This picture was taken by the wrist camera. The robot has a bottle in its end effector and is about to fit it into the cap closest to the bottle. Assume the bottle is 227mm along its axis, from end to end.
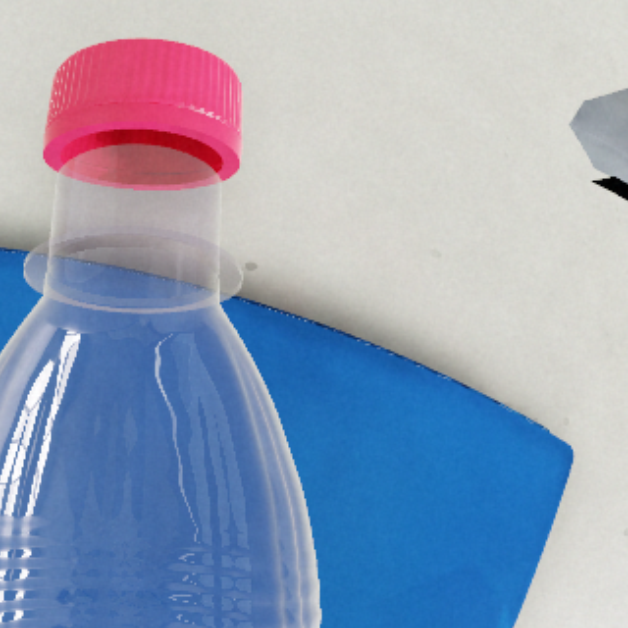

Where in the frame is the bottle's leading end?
x=138, y=186

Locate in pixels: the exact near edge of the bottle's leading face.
x=142, y=143

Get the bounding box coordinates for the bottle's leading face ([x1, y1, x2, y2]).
[56, 144, 221, 220]

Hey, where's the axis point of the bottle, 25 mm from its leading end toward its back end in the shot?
x=129, y=323

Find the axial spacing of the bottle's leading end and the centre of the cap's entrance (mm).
7.0

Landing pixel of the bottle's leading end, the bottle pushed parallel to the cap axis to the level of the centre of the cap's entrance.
x=141, y=149

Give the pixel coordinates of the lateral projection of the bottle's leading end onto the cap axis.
x=138, y=195

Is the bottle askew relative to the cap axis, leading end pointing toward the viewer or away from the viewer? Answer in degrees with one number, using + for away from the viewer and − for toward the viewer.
10.7

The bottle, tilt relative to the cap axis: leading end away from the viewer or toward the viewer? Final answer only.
away

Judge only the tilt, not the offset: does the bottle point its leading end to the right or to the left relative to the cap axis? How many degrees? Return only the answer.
0.2° left

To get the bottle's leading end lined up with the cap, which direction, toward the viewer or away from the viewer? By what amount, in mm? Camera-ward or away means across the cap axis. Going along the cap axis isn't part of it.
4.8 mm away

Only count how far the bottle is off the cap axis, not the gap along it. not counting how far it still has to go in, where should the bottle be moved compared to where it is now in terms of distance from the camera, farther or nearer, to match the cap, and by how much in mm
farther, 4.8 mm

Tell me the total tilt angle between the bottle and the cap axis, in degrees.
10.7
